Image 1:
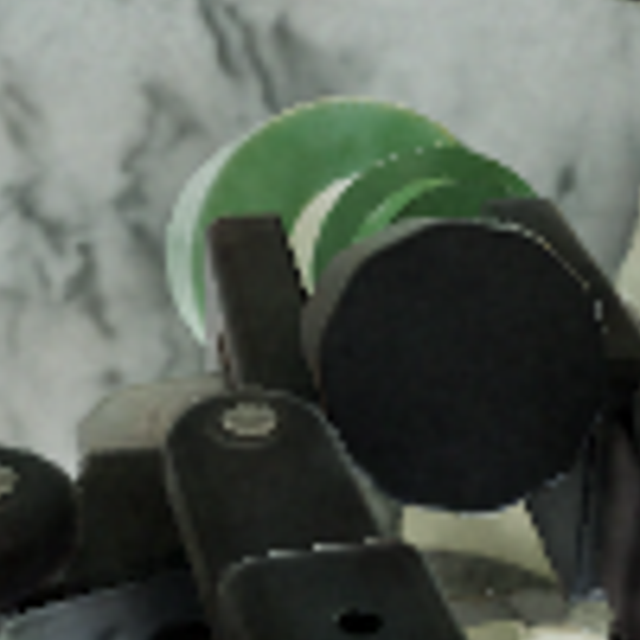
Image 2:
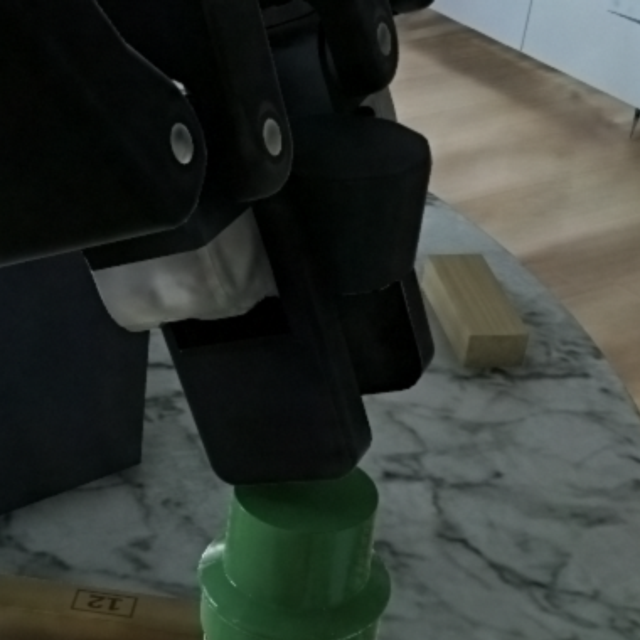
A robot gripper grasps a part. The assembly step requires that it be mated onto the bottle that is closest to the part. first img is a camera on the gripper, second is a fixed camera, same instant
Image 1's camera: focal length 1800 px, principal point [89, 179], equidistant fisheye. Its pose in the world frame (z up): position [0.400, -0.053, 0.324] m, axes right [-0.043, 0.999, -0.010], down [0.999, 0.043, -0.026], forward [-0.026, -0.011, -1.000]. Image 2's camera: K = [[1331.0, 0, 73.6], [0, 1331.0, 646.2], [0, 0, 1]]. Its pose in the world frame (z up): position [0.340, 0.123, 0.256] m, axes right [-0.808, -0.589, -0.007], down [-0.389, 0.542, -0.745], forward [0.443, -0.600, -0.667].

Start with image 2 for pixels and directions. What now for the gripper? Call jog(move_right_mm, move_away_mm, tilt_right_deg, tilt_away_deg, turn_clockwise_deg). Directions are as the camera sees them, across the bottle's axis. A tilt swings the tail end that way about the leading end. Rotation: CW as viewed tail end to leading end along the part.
jog(1.3, -10.6, 1, 0, 0)
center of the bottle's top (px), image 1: [469, 281]
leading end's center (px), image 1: [428, 356]
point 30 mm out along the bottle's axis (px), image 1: [541, 292]
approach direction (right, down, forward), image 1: [0.01, 0.03, 1.00]
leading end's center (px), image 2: [325, 257]
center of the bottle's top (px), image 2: [305, 489]
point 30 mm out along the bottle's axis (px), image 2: [332, 289]
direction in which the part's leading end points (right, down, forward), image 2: [0.02, 0.74, 0.67]
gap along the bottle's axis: 29.1 mm
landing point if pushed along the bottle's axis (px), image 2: [301, 447]
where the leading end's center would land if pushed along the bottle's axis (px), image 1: [376, 335]
